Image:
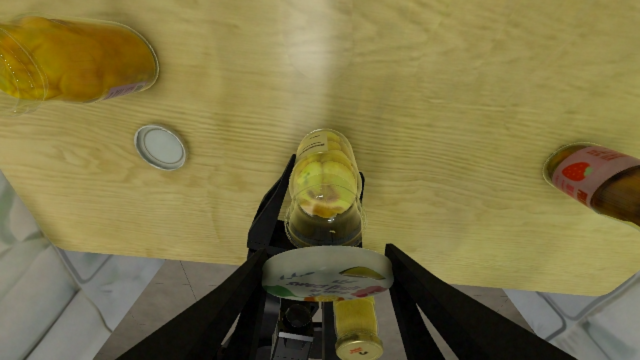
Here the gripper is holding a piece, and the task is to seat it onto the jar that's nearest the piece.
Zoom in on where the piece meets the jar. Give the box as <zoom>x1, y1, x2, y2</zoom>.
<zoom>210, 90, 480, 360</zoom>
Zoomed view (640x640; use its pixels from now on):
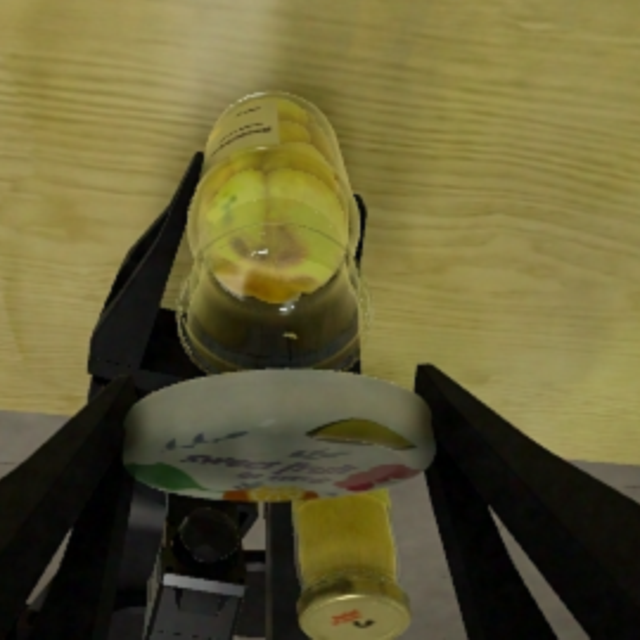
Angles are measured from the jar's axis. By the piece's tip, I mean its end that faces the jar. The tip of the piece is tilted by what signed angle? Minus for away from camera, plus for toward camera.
+21°
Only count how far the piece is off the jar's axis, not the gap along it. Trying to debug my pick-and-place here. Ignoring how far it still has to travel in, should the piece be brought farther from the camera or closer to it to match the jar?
Farther
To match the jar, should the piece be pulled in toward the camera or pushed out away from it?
Pushed out
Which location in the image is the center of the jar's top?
[274, 329]
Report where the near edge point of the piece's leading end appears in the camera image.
[277, 366]
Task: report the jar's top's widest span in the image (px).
197 px
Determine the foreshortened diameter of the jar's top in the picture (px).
146 px
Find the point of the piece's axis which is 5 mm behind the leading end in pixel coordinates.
[278, 451]
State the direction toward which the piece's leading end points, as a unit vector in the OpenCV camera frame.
[-0.02, -0.79, 0.62]
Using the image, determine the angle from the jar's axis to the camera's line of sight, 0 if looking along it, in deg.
43°
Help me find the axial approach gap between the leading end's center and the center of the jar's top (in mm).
39 mm
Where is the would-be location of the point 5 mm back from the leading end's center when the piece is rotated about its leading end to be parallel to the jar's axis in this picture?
[277, 447]
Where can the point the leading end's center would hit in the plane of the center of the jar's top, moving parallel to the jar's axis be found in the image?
[274, 296]
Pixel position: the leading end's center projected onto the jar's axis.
[276, 461]
